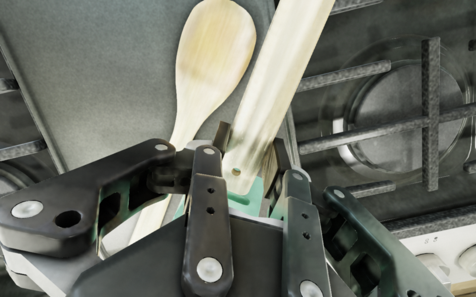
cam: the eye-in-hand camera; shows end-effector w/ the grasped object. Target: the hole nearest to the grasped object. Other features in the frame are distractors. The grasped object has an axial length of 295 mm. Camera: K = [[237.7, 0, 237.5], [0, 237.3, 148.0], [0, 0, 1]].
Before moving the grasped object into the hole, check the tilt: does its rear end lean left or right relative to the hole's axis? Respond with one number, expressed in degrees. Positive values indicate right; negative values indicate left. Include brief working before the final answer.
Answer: Leading end at (229, 188)
50 mm back along its center line: (252, 130)
If it were straight, that would be at (253, 131)
The difference has a component of 1.1 px left
At about 1.7 px/mm, that's 1.1 / 1.7 = 0.6 mm
Its rear end leans asin(0.6 / 50) = 1° that way, so its leading end points right
Answer: -1

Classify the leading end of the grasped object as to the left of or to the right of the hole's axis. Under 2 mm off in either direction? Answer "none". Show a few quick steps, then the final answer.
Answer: Leading end at (229, 188), hole at (231, 195)
Gap along the axis ≈ 2.7 mm
Pushed straight in, it lands at (228, 190)
Its miss has a component of 5.0 px left
Scale that way ≈ 1.41 px/mm
Offset = 5.0 / 1.41 = 3.5 mm
Answer: left

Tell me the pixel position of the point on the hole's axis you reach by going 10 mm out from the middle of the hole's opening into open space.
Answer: (235, 186)

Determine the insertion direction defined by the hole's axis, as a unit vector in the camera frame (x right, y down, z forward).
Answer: [-0.30, 0.76, 0.58]

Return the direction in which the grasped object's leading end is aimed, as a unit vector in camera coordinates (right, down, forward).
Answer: [-0.30, 0.77, 0.56]

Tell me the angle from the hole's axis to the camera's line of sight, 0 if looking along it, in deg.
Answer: 44

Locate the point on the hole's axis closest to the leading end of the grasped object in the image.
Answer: (232, 193)

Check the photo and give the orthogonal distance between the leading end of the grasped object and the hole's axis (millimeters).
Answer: 4.8
